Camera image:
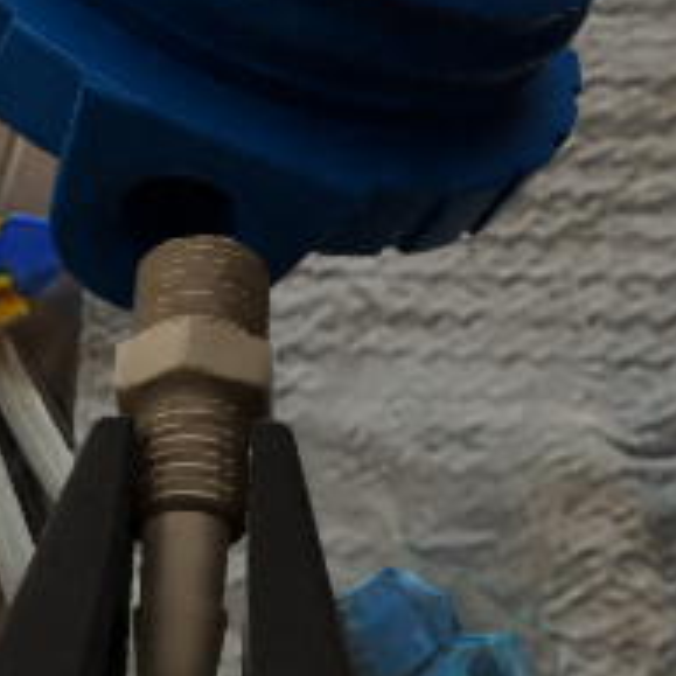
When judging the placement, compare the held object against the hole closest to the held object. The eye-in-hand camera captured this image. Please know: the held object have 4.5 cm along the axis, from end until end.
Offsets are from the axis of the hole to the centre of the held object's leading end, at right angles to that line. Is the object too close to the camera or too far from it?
Too close
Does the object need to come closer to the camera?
No.
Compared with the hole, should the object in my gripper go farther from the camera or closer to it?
It should go farther from the camera.
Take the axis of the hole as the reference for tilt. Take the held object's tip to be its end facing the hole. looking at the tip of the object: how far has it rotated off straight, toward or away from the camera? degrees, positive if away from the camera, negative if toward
-8°
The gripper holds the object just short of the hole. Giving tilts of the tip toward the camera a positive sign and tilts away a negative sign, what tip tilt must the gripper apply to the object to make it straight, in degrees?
-8°
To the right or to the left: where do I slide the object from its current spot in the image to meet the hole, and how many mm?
To the left, 3.3 mm
